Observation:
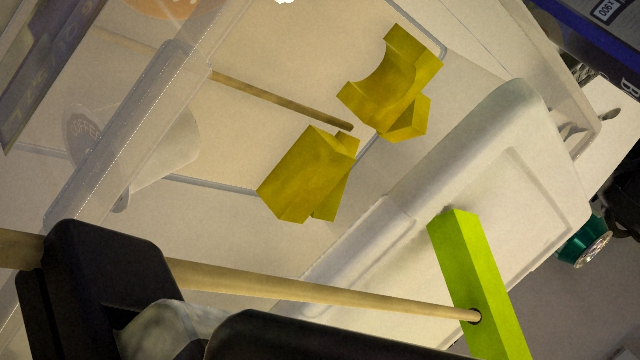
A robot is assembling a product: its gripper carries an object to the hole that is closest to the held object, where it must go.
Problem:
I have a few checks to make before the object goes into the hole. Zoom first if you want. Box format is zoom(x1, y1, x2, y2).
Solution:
zoom(420, 260, 520, 360)
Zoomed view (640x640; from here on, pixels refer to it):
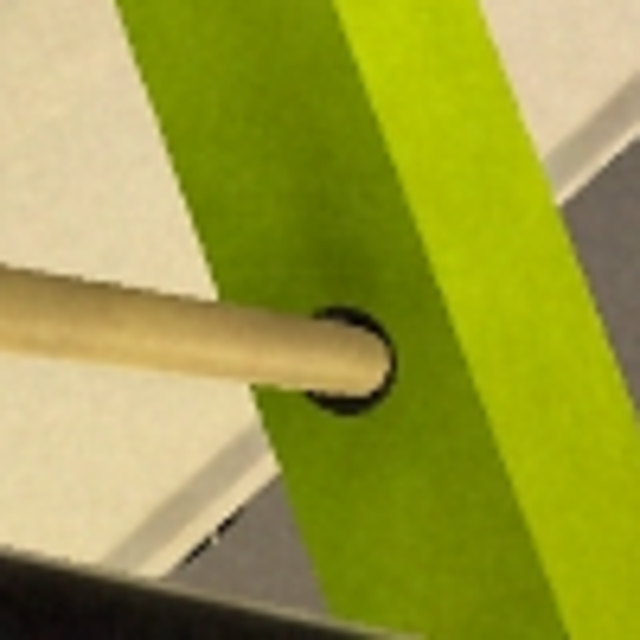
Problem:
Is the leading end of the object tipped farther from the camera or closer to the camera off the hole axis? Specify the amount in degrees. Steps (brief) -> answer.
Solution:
If it were straight, the object would be seen about 19° from end-on
It's seen about 20° from end-on
Its back end leans 20 - 19 = 1° farther from the camera, so its leading end points closer to the camera
Answer: Closer, 1°
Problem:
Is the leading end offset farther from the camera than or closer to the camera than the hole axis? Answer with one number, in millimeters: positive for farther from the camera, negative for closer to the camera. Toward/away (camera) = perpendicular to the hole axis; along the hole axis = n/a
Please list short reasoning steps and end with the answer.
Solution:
Leading end at (364, 361), hole at (343, 360)
Gap along the axis ≈ 2.8 mm
Pushed straight in, it lands at (378, 359)
Its miss has a component of 34.1 px closer to the camera
Scale that way ≈ 14.51 px/mm
Offset = 34.1 / 14.51 = 2.4 mm
Answer: -2.4
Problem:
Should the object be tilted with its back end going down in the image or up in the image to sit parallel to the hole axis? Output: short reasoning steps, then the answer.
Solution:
Leading end at (364, 361)
50 mm back along its center line: (45, 315)
If it were straight, that would be at (66, 406)
The difference has a component of 93.1 px up in the image
At about 18.49 px/mm, that's 93.1 / 18.49 = 5.0 mm
Its back end leans asin(5.0 / 50) = 6° that way, so its leading end points down in the image
Answer: Down
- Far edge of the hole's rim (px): (299, 367)
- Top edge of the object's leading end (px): (358, 328)
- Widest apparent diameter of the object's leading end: 67 px
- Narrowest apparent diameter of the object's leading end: 62 px
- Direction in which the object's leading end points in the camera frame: [0.56, 0.23, 0.80]
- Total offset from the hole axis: 2.4 mm
